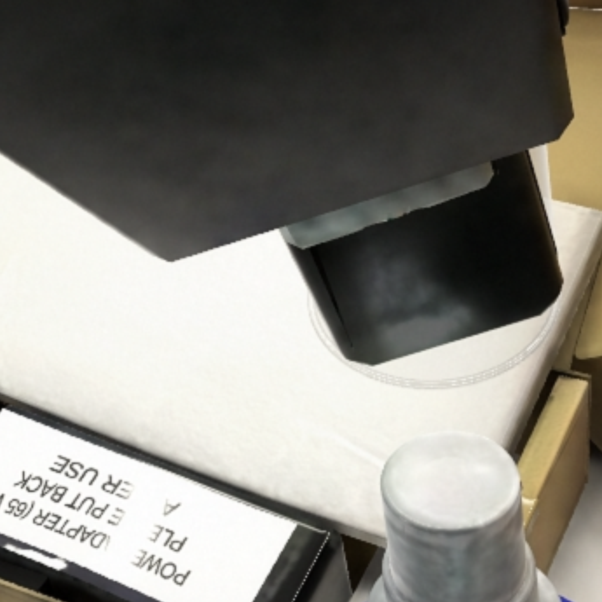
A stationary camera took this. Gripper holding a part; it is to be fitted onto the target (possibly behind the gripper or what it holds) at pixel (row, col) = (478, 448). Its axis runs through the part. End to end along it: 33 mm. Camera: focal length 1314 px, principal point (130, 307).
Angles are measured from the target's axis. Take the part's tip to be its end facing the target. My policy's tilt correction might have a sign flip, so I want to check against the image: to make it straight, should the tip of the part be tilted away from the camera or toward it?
The tip should be tilted toward the camera.
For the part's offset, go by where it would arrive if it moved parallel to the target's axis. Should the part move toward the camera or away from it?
away
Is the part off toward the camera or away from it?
toward
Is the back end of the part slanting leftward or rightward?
It slants rightward.
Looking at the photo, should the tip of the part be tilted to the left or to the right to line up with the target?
To the right.
